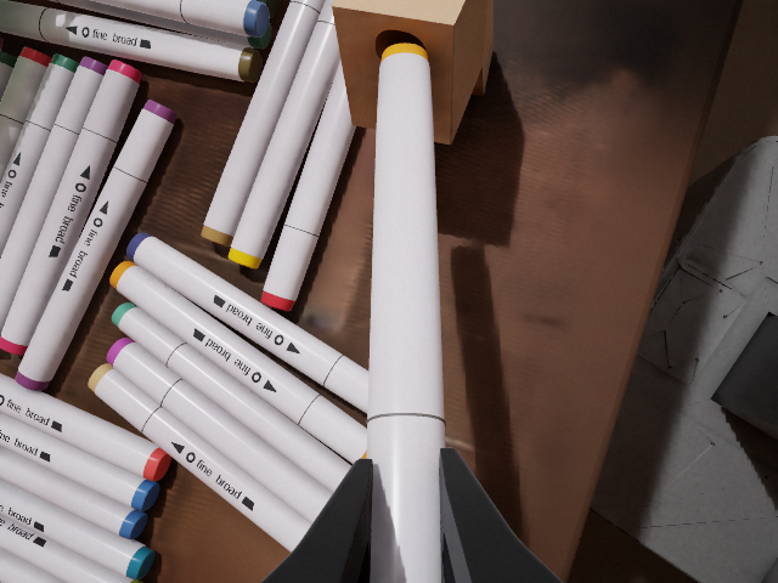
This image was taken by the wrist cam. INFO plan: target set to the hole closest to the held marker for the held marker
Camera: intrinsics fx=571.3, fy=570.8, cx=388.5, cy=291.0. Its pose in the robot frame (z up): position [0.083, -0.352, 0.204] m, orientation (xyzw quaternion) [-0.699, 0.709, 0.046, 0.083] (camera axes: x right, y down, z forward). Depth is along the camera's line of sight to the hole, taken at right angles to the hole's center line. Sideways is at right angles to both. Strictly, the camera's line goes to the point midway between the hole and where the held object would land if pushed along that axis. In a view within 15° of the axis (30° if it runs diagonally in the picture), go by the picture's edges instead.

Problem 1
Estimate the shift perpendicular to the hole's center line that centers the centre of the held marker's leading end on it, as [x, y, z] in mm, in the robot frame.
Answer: [0.7, 2.1, 0.1]
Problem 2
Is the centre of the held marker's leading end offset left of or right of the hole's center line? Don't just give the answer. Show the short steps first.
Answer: Leading end at x=404, y=59, hole at x=400, y=51
Gap along the axis ≈ 2.8 mm
Pushed straight in, it lands at x=407, y=53
Its miss has a component of 6.9 px right
Scale that way ≈ 3.28 px/mm
Offset = 6.9 / 3.28 = 2.1 mm
=> Right
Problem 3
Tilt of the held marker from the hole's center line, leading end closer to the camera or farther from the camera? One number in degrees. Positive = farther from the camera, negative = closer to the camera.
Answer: +8
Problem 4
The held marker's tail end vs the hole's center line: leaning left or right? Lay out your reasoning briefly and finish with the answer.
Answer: Leading end at x=404, y=59
50 mm back along its center line: x=404, y=185
If it were straight, that would be at x=345, y=180
The difference has a component of 54.8 px right
At about 3.77 px/mm, that's 54.8 / 3.77 = 14.5 mm
Its tail end leans asin(14.5 / 50) = 17° that way, so its leading end points left
=> Right
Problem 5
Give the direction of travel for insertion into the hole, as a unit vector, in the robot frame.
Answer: [0.85, -0.26, -0.46]
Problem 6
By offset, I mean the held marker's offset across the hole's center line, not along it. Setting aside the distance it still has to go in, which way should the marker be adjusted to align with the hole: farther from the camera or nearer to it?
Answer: Farther
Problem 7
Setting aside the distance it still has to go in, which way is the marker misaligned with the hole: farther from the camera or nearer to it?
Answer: Nearer
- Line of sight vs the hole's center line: 42°
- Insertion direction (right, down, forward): [0.33, -0.83, 0.45]
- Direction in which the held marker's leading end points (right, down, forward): [0.01, -0.87, 0.49]
